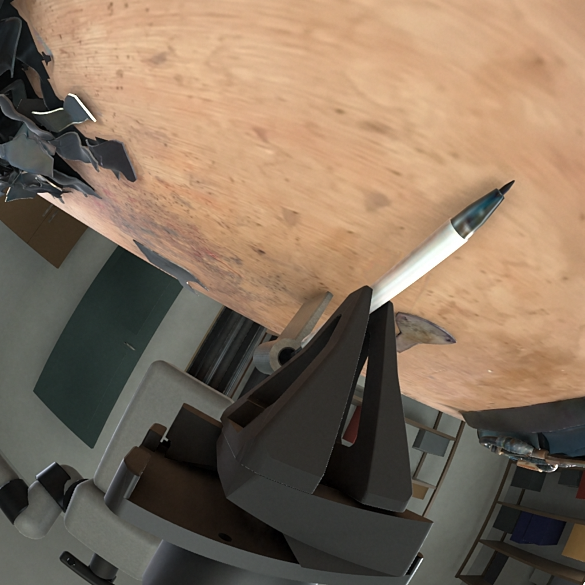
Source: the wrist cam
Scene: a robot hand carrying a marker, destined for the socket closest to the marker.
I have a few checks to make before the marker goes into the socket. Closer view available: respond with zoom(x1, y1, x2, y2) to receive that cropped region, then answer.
zoom(240, 290, 340, 390)
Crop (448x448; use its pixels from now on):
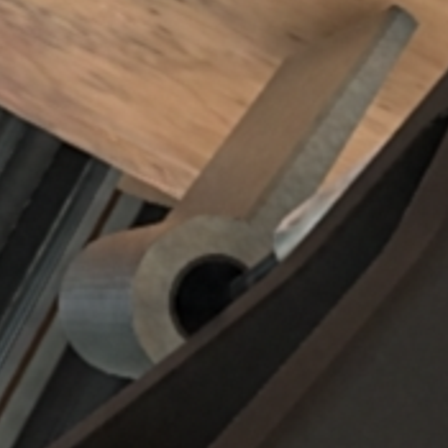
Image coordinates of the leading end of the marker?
(240, 294)
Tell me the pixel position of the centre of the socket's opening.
(216, 303)
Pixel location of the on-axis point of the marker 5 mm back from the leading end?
(255, 283)
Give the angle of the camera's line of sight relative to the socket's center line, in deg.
19°
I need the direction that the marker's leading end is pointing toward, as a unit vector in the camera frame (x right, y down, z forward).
[-0.42, 0.48, 0.77]
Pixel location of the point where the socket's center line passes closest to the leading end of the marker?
(221, 303)
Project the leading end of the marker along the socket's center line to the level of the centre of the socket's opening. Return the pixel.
(234, 294)
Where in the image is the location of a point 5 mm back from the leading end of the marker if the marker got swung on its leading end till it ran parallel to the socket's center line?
(252, 293)
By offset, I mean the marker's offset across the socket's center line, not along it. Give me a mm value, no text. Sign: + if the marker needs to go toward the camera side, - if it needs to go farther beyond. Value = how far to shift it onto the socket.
2.7
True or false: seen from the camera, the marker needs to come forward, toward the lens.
True
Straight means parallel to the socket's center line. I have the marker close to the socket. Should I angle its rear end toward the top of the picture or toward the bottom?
Bottom
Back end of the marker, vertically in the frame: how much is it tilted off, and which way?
17°, up
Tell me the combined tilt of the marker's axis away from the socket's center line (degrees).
18°
